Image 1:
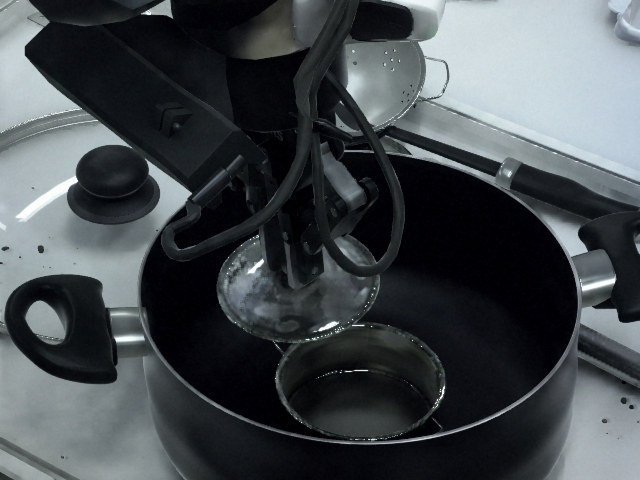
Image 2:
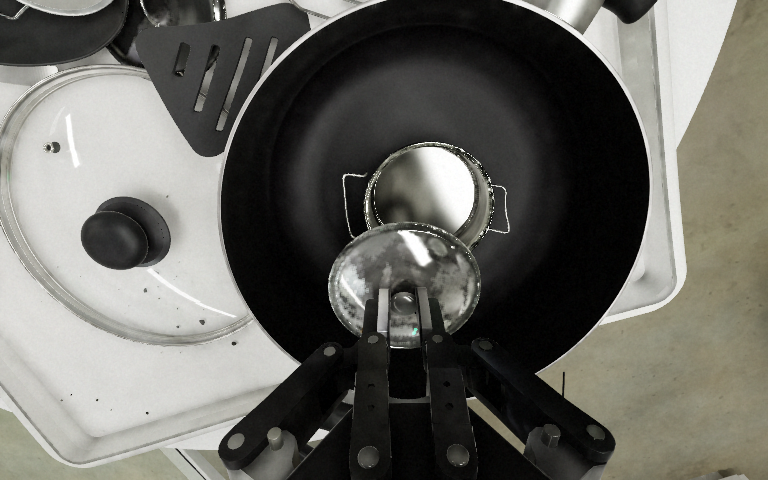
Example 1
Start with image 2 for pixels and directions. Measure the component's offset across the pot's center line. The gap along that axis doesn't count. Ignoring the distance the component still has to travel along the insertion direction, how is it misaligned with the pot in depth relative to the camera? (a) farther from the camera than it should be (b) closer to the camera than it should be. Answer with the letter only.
a
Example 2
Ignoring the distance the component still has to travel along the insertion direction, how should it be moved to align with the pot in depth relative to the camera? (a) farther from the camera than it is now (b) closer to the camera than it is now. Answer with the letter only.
b
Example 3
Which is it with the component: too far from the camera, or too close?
Too far from the camera, 26 mm.
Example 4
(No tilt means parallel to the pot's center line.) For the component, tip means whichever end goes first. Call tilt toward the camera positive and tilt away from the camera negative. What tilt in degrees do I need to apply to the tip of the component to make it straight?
-6°
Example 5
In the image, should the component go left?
No
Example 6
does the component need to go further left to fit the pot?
no
